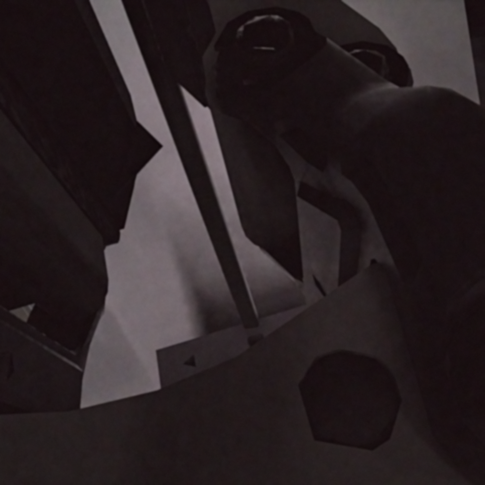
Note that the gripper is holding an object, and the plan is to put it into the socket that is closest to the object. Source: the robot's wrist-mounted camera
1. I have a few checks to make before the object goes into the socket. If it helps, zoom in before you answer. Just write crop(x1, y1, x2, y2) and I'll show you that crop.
crop(180, 280, 280, 380)
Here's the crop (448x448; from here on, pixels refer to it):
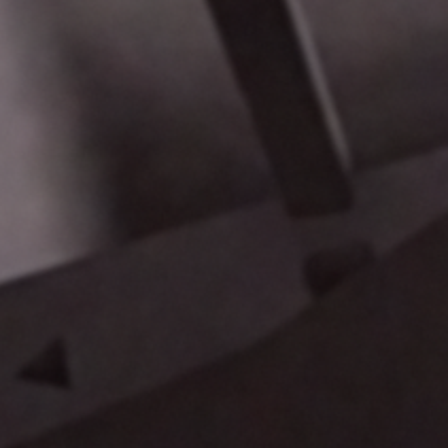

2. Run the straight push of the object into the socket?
Not yet. Turn the object 8 deg counterclockwise, as seen from its tail end. Then push it straight in.

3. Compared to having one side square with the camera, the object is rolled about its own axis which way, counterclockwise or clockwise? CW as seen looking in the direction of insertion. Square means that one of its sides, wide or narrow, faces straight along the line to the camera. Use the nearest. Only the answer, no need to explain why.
clockwise

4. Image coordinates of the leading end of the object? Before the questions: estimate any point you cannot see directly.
[320, 194]

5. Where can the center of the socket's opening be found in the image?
[342, 278]

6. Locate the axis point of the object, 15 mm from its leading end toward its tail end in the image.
[283, 90]

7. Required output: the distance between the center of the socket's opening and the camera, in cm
19.1 cm

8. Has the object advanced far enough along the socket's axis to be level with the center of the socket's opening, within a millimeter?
no

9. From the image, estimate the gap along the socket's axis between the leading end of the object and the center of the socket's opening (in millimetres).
13.3 mm

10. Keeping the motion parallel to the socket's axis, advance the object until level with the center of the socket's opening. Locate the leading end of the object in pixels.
[348, 276]
